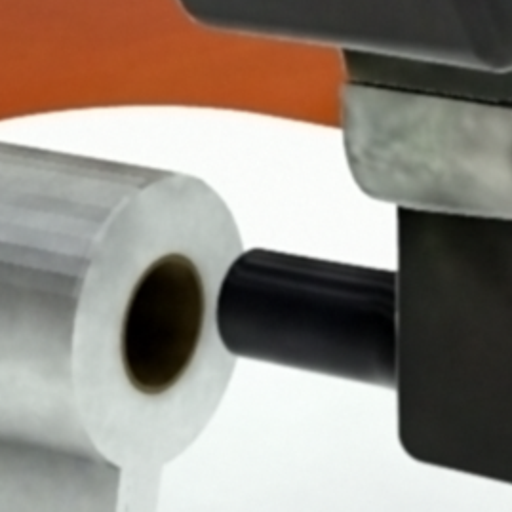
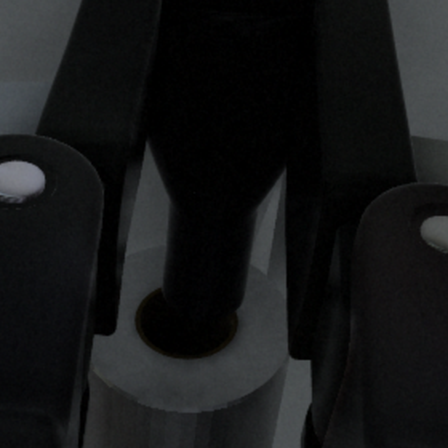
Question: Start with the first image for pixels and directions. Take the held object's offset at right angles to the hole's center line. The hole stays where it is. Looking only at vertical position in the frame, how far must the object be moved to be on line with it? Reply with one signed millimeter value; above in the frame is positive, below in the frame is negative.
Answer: -3.8 mm
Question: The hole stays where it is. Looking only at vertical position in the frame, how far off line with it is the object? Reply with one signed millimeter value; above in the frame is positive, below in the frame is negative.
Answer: +3.8 mm
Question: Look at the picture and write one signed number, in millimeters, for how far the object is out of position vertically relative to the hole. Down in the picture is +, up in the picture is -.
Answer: -3.8 mm
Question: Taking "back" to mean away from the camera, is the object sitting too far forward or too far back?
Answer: too far forward
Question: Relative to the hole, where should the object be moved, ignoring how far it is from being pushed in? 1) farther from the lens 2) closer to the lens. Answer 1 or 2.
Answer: 1
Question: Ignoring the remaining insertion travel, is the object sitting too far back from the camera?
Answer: No.
